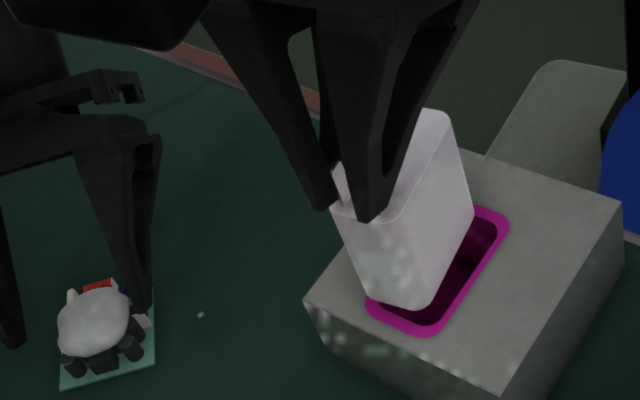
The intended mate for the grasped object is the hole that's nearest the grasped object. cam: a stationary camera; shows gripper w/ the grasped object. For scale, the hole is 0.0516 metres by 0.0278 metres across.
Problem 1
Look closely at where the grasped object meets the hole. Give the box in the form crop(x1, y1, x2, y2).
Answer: crop(300, 120, 540, 360)
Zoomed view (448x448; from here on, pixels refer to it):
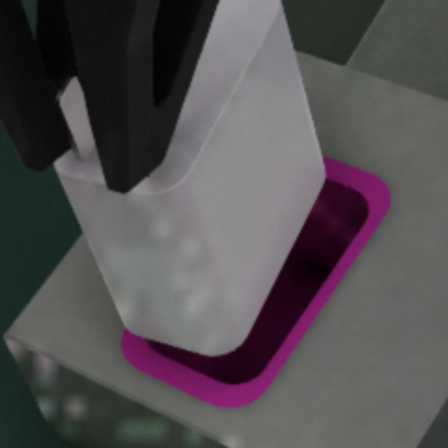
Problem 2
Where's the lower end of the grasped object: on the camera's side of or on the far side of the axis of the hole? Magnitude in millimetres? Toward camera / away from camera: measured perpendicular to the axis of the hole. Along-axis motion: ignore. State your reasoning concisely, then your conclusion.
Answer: Leading end at (224, 243), hole at (256, 269)
Gap along the axis ≈ 7.2 mm
Pushed straight in, it lands at (231, 264)
Its miss has a component of 11.8 px away from the camera
Scale that way ≈ 3.98 px/mm
Offset = 11.8 / 3.98 = 3.0 mm
=> 3.0 mm to the far side
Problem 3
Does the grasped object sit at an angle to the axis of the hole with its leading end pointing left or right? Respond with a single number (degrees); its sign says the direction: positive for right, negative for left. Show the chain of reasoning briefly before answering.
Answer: Leading end at (224, 243)
30 mm back along its center line: (192, 149)
If it were straight, that would be at (194, 149)
The difference has a component of 2.3 px left
At about 5.37 px/mm, that's 2.3 / 5.37 = 0.4 mm
Its top leans asin(0.4 / 30) = 1° that way, so its leading end points right
=> +1
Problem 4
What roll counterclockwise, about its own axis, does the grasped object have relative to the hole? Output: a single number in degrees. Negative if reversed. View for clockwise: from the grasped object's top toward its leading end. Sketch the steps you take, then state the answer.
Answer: Across its leading end, its midline runs from (165, 228) to (286, 259)
Matched to the hole, that would run from (170, 221) to (282, 266)
So it's rolled about 8° counterclockwise
=> +8
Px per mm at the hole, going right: 5.0
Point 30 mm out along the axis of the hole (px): (229, 177)
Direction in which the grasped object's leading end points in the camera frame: [0.28, 0.63, 0.73]
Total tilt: 1°
